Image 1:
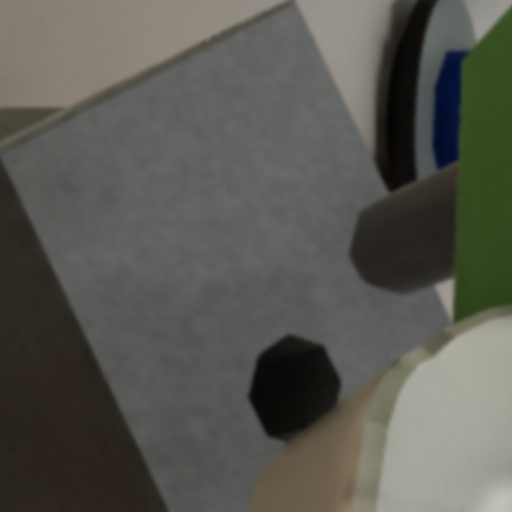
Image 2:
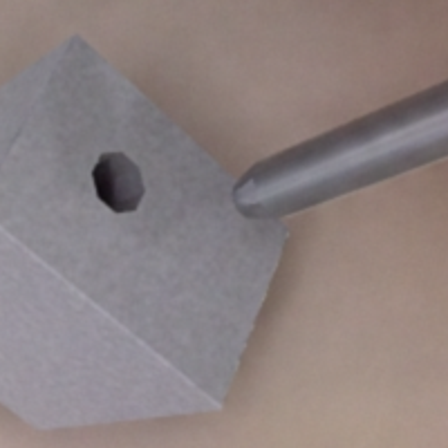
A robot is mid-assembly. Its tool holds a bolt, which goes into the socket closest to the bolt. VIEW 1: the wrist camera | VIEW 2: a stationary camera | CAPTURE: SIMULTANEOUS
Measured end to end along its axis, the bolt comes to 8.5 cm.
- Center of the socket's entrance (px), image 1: (295, 389)
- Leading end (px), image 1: (375, 253)
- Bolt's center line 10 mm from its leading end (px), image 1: (421, 233)
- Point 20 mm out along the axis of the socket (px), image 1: (417, 362)
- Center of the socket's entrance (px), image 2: (118, 182)
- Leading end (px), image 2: (242, 201)
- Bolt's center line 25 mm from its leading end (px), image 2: (413, 133)
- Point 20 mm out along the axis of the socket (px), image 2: (210, 141)
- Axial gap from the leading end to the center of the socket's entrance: 18 mm
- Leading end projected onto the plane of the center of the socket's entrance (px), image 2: (157, 231)
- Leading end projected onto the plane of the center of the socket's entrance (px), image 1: (269, 285)

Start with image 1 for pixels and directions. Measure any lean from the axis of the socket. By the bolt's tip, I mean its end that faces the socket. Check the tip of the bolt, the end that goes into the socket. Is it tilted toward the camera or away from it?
Away from it

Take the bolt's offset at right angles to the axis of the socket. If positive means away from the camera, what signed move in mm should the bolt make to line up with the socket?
+1 mm

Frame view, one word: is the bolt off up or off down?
up

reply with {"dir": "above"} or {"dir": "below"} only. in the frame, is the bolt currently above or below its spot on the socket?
{"dir": "above"}

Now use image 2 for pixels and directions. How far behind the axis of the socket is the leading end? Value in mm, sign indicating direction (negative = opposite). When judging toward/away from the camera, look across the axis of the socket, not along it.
3

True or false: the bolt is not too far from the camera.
False
